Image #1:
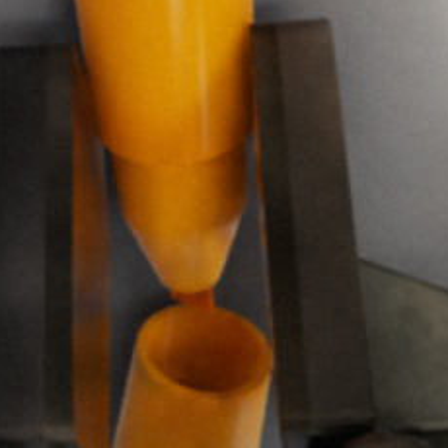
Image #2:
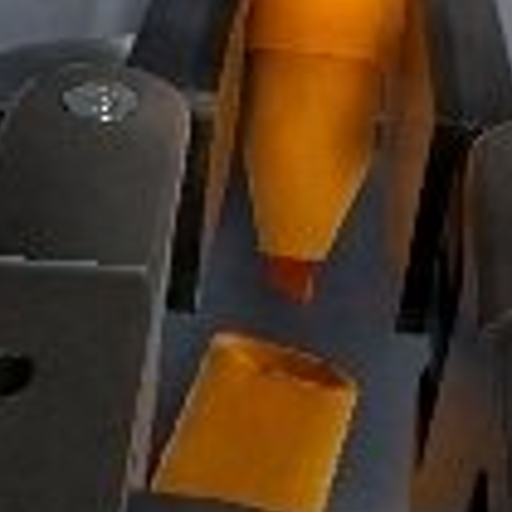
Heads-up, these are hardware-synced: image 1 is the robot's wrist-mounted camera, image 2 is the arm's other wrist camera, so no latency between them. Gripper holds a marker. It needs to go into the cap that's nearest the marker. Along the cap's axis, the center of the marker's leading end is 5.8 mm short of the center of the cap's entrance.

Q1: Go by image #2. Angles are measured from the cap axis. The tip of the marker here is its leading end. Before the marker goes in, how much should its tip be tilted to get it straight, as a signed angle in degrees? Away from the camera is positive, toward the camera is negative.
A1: -2°
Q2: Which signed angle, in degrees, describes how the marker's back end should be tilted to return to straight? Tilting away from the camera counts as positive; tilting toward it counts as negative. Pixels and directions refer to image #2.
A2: +2°
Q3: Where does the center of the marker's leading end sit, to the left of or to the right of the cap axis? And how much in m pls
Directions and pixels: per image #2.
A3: 0.0016 m left
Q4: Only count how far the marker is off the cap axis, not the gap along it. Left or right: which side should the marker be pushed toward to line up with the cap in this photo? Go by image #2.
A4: right
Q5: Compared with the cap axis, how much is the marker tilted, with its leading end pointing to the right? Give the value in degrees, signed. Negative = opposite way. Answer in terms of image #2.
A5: 12
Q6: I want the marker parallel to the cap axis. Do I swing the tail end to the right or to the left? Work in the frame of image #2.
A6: right
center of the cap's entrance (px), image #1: x=204, y=349
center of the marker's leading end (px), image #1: x=198, y=307
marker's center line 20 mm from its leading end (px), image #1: x=185, y=166
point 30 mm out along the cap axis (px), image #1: x=244, y=136
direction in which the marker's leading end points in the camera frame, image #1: [0.11, 0.84, 0.54]
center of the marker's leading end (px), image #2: x=291, y=302
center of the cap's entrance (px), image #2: x=286, y=361
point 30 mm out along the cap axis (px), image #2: x=381, y=91
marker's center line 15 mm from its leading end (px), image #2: x=311, y=160
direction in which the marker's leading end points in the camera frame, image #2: [-0.13, 0.99, -0.10]
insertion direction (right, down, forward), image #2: [-0.33, 0.93, -0.14]
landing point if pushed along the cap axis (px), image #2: x=272, y=355
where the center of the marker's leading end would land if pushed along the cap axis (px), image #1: x=191, y=344
